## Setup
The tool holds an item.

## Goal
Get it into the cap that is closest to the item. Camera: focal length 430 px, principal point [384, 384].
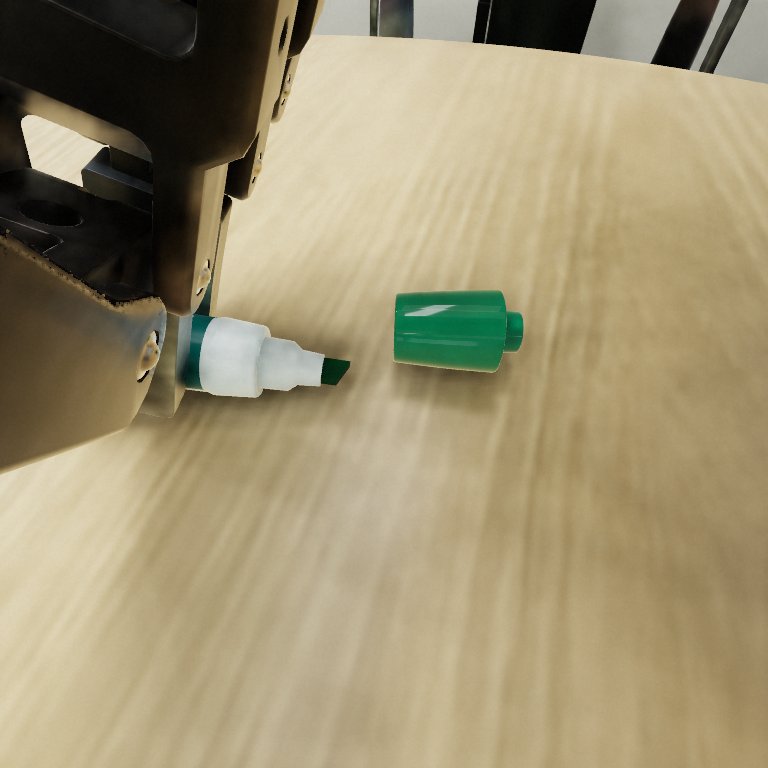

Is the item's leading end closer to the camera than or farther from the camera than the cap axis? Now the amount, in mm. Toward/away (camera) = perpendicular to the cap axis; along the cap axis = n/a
Can't tell exactly from this view: somewhere between 4 mm closer and 15 mm farther. A closer look or another angle would help.
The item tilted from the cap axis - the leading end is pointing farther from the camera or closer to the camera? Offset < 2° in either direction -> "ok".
Farther
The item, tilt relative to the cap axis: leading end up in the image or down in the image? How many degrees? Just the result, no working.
6° down
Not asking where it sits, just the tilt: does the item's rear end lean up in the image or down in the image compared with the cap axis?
Up
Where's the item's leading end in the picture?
[349, 370]
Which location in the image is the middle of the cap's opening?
[394, 327]
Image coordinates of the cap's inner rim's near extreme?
[394, 326]
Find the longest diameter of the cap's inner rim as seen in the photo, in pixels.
60
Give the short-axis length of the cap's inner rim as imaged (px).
0
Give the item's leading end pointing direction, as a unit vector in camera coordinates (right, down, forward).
[0.99, 0.14, 0.09]
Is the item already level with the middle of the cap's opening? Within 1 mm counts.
No
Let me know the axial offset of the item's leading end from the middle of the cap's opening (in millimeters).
10
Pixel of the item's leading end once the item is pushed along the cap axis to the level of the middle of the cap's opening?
[392, 371]
